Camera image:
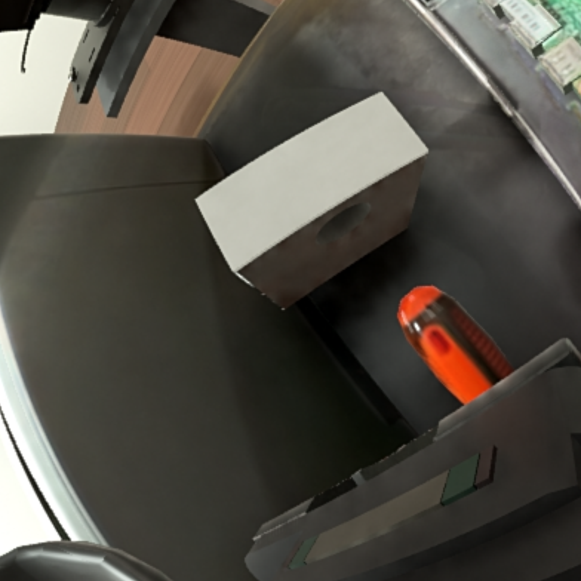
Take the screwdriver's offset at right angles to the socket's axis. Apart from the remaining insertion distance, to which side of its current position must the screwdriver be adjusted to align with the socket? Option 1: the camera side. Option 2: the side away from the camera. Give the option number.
2

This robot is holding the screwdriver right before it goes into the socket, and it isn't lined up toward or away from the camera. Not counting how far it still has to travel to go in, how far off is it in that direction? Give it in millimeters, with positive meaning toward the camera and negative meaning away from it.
+4.3 mm

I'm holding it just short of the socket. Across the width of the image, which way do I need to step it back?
To the left.

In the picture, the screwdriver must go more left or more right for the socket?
More left

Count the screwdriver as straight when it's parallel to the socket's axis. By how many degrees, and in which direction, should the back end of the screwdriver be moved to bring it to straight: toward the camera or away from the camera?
6°, toward the camera

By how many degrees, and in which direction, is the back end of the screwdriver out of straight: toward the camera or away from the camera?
6°, away from the camera

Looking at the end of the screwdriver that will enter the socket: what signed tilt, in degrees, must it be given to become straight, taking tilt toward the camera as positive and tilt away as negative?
-6°

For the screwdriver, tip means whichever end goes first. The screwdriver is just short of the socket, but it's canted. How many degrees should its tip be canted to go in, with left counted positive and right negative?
-5°
